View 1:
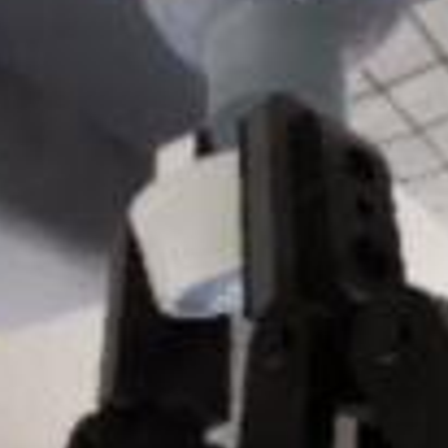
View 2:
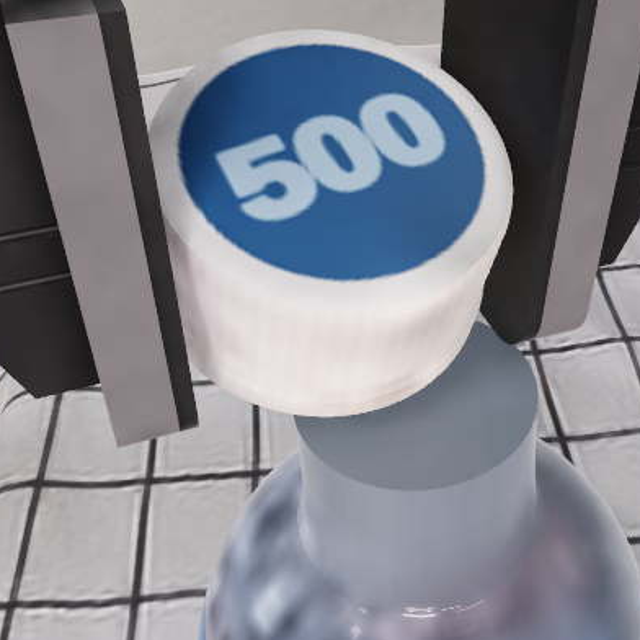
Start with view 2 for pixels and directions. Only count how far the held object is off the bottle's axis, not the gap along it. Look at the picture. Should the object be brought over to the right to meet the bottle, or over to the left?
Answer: right
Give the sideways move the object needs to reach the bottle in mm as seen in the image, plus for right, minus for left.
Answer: +8.3 mm
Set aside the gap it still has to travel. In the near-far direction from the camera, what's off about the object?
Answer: It's too far from the camera.
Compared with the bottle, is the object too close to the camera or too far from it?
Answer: Too far
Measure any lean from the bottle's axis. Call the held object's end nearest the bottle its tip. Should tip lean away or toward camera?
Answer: toward
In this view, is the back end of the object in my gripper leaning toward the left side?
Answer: No
